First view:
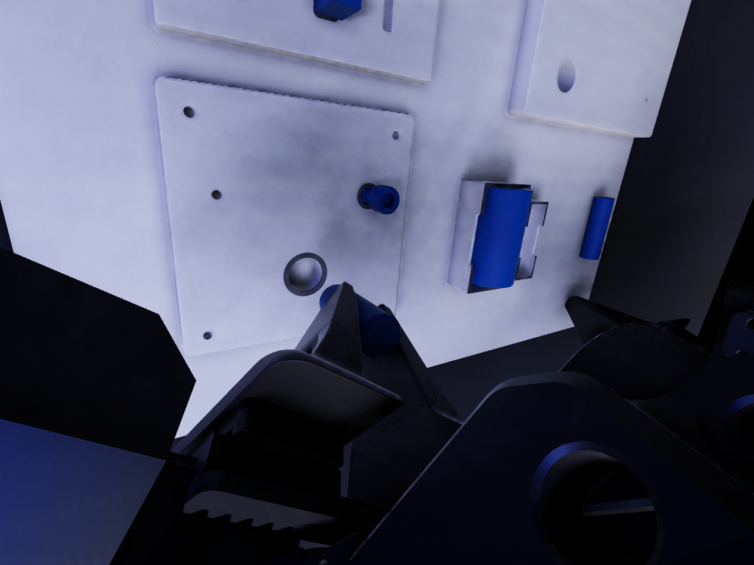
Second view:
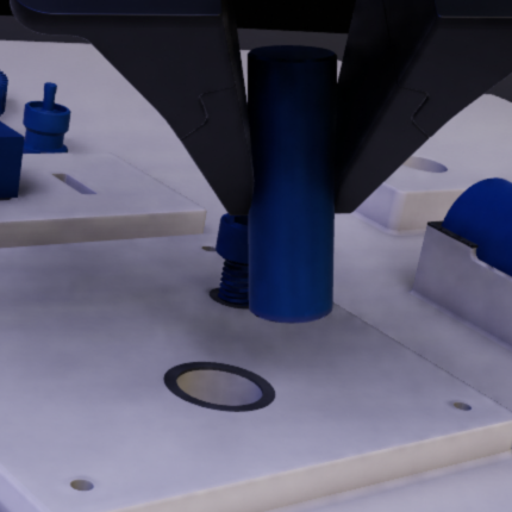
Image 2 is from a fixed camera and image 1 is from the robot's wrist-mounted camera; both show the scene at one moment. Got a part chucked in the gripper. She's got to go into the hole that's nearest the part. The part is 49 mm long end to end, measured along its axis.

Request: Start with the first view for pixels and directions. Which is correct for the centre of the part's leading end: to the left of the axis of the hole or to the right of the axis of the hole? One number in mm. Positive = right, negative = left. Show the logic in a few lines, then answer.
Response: Leading end at [336, 301], hole at [306, 274]
Gap along the axis ≈ 18.8 mm
Pushed straight in, it lands at [320, 287]
Its miss has a component of 13.7 px right
Scale that way ≈ 1.96 px/mm
Offset = 13.7 / 1.96 = 7.0 mm
So: 7.0
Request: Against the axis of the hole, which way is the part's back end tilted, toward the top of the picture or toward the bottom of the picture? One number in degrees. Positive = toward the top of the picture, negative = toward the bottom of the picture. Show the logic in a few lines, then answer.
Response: Leading end at [336, 301]
30 mm back along its center line: [360, 320]
If it were straight, that would be at [368, 328]
The difference has a component of 9.5 px toward the top of the picture
At about 2.28 px/mm, that's 9.5 / 2.28 = 4.2 mm
Its back end leans asin(4.2 / 30) = 8° that way, so its leading end points toward the bottom of the picture
So: 8
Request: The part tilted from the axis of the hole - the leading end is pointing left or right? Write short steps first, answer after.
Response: Leading end at [336, 301]
30 mm back along its center line: [360, 320]
If it were straight, that would be at [368, 328]
The difference has a component of 7.4 px left
At about 2.34 px/mm, that's 7.4 / 2.34 = 3.2 mm
Its back end leans asin(3.2 / 30) = 6° that way, so its leading end points right
So: right
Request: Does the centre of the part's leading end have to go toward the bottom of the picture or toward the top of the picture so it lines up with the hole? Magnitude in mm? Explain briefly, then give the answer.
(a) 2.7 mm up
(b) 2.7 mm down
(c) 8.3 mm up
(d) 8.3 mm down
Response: Leading end at [336, 301], hole at [306, 274]
Gap along the axis ≈ 18.8 mm
Pushed straight in, it lands at [320, 287]
Its miss has a component of 15.7 px toward the bottom of the picture
Scale that way ≈ 1.9 px/mm
Offset = 15.7 / 1.9 = 8.3 mm
So: c
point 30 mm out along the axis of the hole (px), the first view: [331, 296]
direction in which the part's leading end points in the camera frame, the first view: [-0.41, -0.20, 0.89]
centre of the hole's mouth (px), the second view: [220, 385]
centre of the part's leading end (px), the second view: [290, 309]
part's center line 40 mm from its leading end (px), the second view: [292, 102]
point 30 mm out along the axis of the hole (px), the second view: [245, 243]
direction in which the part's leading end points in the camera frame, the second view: [-0.03, 0.93, 0.36]
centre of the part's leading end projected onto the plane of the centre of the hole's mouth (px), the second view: [273, 397]
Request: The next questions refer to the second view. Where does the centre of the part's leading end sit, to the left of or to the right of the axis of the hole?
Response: right
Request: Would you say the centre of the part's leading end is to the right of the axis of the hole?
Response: yes
